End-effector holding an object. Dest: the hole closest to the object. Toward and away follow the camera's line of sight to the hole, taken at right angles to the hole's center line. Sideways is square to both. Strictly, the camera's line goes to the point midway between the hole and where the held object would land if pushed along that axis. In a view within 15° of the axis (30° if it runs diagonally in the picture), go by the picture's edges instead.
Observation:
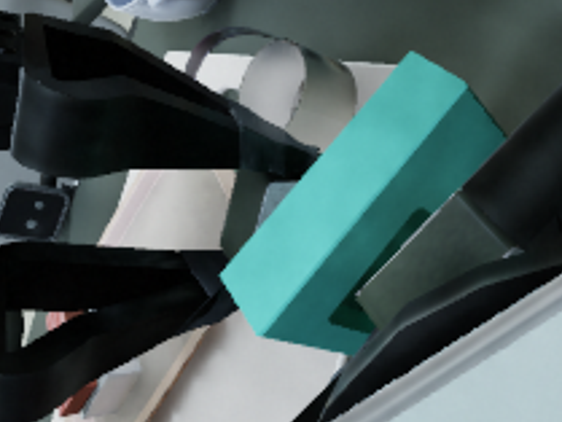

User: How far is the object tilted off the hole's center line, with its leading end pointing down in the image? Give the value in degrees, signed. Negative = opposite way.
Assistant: -5
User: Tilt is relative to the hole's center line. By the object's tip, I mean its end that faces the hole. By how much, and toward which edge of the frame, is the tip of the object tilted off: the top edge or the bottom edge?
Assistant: 5° toward the top edge
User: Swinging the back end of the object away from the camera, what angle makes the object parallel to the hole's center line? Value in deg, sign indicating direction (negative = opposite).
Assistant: -14
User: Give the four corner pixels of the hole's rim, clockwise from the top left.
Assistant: [419, 205], [476, 246], [401, 343], [324, 322]
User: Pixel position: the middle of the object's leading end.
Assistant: [430, 246]
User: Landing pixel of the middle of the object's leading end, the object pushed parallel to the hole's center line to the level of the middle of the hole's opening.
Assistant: [412, 229]
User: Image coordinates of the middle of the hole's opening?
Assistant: [409, 280]
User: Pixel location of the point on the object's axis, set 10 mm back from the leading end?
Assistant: [454, 273]
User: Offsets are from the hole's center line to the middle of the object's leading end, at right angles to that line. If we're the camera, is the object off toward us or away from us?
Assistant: toward us
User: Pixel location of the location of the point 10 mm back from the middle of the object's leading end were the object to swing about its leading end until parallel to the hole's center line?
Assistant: [454, 268]
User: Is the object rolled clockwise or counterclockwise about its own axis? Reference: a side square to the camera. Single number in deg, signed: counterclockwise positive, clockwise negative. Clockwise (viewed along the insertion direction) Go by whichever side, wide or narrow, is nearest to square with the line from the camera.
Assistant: +12
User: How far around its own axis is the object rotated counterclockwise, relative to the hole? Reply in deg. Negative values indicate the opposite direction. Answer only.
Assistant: +3
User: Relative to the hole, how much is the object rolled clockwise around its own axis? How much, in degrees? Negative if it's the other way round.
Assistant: -3
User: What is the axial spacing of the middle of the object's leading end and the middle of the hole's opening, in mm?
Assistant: 8.3 mm
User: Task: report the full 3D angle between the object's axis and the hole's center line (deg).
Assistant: 15 degrees
